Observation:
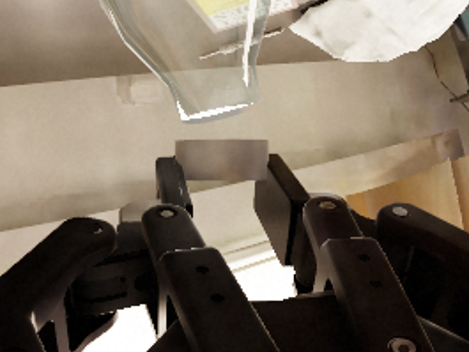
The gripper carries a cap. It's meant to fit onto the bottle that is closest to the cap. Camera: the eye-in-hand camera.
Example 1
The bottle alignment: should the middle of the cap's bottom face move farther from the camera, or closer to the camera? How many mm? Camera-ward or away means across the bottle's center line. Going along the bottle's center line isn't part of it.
Can't tell exactly from this view: probably between 15.0 mm closer and 2.0 mm closer. I'd look again from closer, or from another side.
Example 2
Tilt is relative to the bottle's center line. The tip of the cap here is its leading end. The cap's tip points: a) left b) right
b
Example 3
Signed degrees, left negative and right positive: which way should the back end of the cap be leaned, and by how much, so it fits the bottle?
+14°
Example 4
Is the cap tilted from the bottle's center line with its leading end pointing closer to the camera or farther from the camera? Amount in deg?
5 degrees closer
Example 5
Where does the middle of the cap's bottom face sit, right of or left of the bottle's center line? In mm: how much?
2.2 mm left
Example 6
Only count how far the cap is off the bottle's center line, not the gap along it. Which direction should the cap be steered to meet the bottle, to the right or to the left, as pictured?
It should be steered to the right.
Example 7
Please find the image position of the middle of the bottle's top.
[221, 112]
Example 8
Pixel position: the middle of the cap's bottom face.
[221, 140]
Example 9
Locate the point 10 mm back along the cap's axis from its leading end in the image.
[221, 172]
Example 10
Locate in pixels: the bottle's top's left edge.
[181, 122]
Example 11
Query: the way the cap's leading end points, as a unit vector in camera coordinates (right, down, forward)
[0.00, -1.00, 0.04]
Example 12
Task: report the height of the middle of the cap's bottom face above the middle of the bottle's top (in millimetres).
7.5
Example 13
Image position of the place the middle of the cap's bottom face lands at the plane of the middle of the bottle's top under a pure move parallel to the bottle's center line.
[215, 117]
